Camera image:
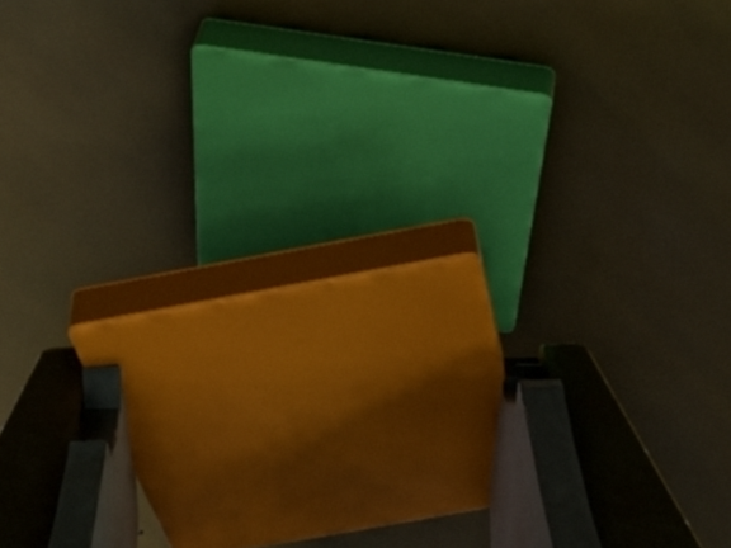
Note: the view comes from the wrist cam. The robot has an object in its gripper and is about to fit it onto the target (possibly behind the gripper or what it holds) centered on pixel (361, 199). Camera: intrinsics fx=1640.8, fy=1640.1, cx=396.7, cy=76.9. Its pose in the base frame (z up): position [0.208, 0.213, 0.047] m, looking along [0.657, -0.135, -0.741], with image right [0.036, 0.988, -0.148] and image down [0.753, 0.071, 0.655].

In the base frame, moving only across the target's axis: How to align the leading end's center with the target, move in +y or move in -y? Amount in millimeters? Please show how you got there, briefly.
Move right ≈ 0.4 mm, along [0.21, 0.98, 0.00]
Move away from the camera ≈ 0.1 mm, along [0.98, -0.21, 0.00]
y: 0.4 × 0.98 + 0.1 × -0.21 = 0.4 mm
So: +y, 0.4 mm

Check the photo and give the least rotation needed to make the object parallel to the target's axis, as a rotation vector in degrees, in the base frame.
[13, 1, 0]

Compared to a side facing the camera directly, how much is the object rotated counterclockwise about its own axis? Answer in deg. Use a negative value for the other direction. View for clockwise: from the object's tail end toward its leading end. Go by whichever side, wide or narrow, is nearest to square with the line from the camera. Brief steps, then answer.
Across its leading end, its midline runs from (127, 414) to (501, 346)
Square to the camera, that would run from (120, 391) to (503, 369)
So it's rolled about 11° counterclockwise
So: 11

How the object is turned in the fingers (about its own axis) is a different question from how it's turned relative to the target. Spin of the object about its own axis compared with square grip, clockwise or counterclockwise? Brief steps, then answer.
Across its leading end, its midline runs from (127, 414) to (501, 346)
Square in the fingers, that would run from (119, 387) to (502, 374)
So it's rolled about 13° counterclockwise
So: counterclockwise

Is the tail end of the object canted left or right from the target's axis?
right

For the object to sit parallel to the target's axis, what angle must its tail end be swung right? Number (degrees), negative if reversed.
-12

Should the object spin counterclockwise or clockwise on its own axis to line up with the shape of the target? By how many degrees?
clockwise, 14°

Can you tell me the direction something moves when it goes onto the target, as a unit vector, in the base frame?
[0.00, 0.00, -1.00]

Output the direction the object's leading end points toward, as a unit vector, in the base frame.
[0.02, -0.22, -0.97]

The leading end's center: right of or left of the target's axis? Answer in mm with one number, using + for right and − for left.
-0.4

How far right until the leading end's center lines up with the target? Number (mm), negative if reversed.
0.4

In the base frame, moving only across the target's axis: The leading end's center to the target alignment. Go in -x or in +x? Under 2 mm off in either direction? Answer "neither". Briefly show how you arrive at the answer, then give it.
Move right ≈ 0.4 mm, along [0.21, 0.98, 0.00]
Move away from the camera ≈ 0.1 mm, along [0.98, -0.21, 0.00]
x: 0.4 × 0.21 + 0.1 × 0.98 = 0.2 mm
So: neither

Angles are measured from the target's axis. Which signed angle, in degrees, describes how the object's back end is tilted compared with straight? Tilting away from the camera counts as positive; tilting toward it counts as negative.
-4°
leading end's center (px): (313, 380)
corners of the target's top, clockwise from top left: (188, 44), (554, 97), (514, 335), (196, 286)
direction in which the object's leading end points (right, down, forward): [-0.08, -0.64, 0.76]
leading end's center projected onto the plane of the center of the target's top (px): (356, 197)
